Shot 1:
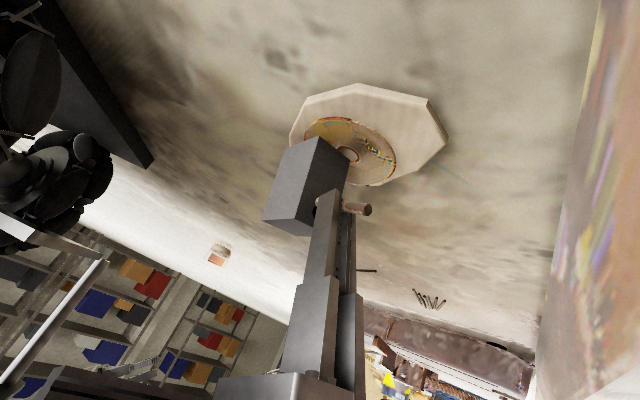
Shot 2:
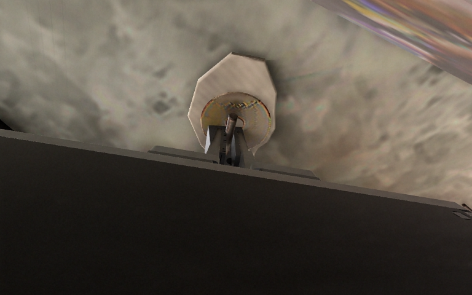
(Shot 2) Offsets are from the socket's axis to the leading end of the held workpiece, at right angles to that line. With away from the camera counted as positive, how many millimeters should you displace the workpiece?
-3 mm

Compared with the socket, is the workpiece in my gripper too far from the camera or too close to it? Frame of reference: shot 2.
It's too far from the camera.

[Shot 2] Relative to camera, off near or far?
Far

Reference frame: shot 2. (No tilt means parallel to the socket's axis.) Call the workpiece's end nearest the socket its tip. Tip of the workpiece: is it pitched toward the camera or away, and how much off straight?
Away, 12°

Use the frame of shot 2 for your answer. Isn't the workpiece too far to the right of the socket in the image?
No
